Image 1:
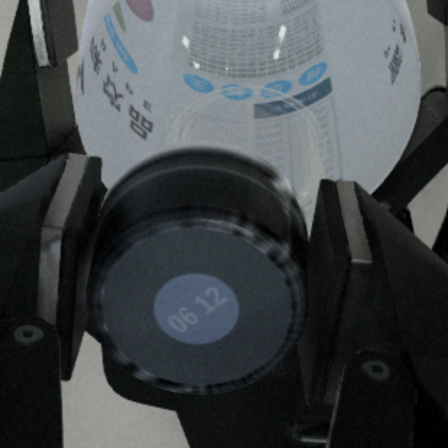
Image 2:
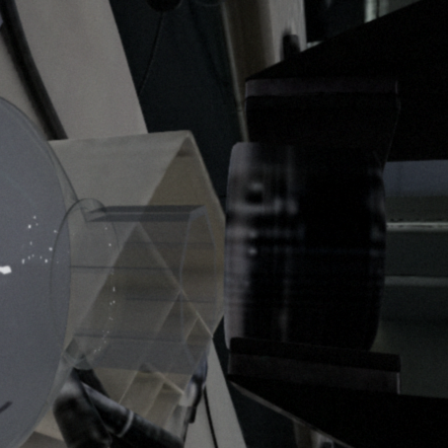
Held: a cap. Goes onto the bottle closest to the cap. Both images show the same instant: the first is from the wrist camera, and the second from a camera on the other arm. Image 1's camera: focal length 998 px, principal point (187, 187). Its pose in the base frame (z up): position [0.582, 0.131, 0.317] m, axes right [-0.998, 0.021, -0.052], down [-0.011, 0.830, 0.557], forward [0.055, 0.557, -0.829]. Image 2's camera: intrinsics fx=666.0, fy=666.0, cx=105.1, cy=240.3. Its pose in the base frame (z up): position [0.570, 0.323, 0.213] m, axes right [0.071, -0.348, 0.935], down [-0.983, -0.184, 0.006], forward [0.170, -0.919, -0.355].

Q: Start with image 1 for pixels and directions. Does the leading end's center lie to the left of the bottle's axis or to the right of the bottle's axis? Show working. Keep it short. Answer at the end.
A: Leading end at (202, 234), bottle at (245, 222)
Gap along the axis ≈ 4.4 mm
Pushed straight on, it lands at (203, 217)
Its miss has a component of 42.0 px left
Scale that way ≈ 6.43 px/mm
Offset = 42.0 / 6.43 = 6.5 mm
=> left

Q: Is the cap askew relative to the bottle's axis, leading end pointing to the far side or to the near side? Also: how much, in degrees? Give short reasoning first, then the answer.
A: If it were straight, the cap would be seen about 37° from end-on
It's seen about 30° from end-on
Its rear end leans 37 - 30 = 7° to the near side, so its leading end points to the far side
=> far side, 7°

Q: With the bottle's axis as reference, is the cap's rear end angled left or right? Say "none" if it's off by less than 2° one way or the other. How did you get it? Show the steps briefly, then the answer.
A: Leading end at (202, 234)
20 mm back along its center line: (196, 309)
If it were straight, that would be at (196, 322)
The difference has a component of 0.3 px right
At about 7.42 px/mm, that's 0.3 / 7.42 = 0.0 mm
Its rear end leans asin(0.0 / 20) = 0° that way
=> none

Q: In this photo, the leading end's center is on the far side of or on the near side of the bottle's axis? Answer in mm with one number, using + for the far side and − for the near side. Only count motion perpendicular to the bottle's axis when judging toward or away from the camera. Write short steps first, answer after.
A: Image 1: leading end at (202, 234), bottle at (245, 222)
Image 2: leading end at (231, 246), bottle at (200, 287)
Let g be the gap along the axis, d the offset away from image 1's camera, and s the offset to the right in image 1
s ≈ -6.5 mm
In image 1 it looks 1.9 mm out along the axis: 0.59 g + 0.81 d + 0.03 s = 1.9
In image 2 it looks 4.7 mm out along the axis: 0.98 g - 0.22 d - 0.03 s = 4.7
Solving: g = 4.4 mm, d = -0.7 mm
=> -0.7
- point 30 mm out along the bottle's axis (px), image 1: (244, 356)
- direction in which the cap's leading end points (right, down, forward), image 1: [0.05, -0.46, 0.89]
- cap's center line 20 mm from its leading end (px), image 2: (370, 251)
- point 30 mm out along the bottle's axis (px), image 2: (414, 294)
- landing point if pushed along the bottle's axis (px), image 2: (203, 246)

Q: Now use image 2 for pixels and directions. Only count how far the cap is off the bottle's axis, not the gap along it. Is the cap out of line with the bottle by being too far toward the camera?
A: No

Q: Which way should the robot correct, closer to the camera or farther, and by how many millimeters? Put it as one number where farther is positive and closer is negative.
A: -1.7 mm

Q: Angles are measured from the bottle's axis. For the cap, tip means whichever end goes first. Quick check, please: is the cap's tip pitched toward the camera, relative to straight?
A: Yes
